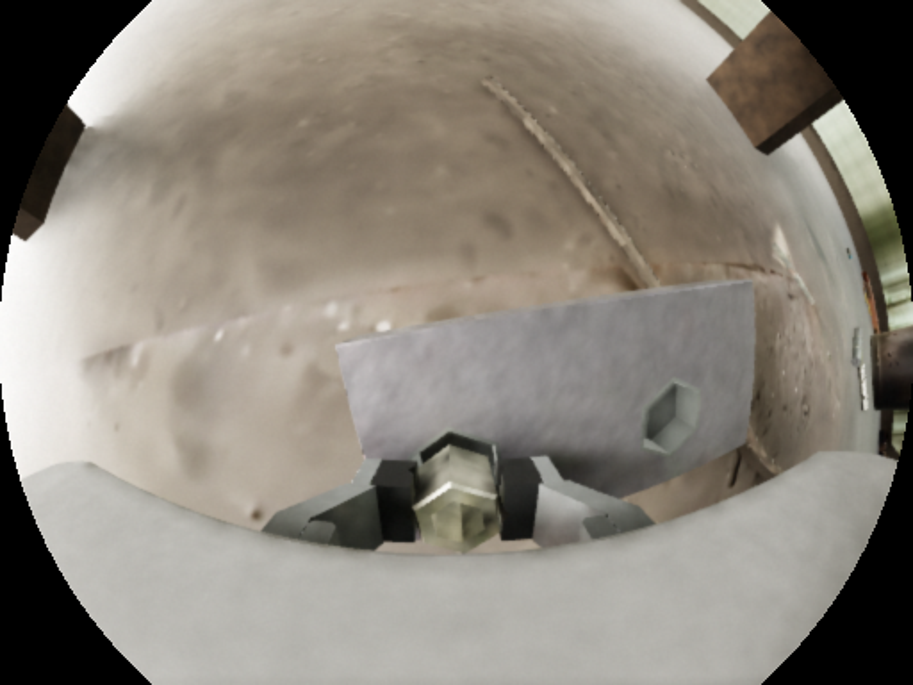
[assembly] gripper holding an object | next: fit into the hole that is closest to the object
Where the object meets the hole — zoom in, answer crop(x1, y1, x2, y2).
crop(390, 370, 570, 550)
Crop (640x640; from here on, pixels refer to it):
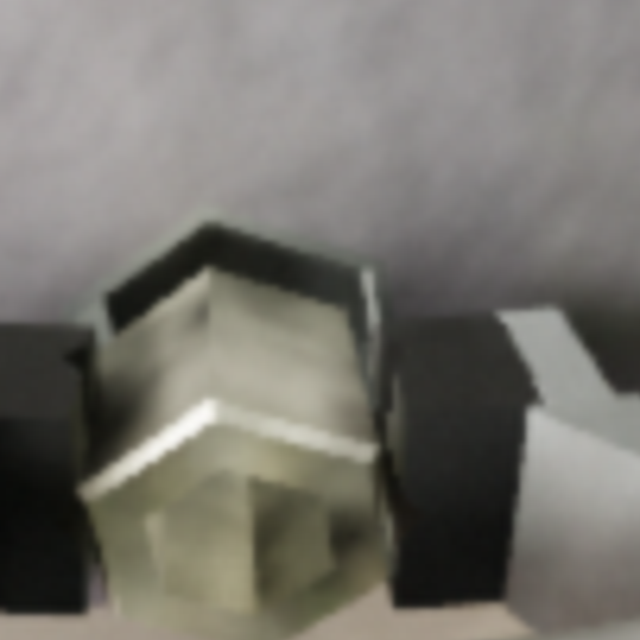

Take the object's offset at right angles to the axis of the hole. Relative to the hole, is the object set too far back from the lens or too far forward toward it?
Too far back from the lens, 1.9 mm.

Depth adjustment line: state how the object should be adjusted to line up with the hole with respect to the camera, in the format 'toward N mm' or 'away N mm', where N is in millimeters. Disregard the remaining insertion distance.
toward 1.9 mm

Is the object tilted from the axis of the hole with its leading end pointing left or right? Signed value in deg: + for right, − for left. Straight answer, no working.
-1

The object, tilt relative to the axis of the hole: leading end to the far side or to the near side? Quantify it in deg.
1° to the far side
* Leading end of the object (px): (233, 388)
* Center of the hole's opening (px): (236, 366)
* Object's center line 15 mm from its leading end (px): (238, 489)
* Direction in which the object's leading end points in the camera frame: [-0.02, -0.11, 0.99]
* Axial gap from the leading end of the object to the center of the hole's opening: 0.6 mm
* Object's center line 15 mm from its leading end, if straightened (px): (236, 492)
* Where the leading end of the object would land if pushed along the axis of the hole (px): (233, 385)
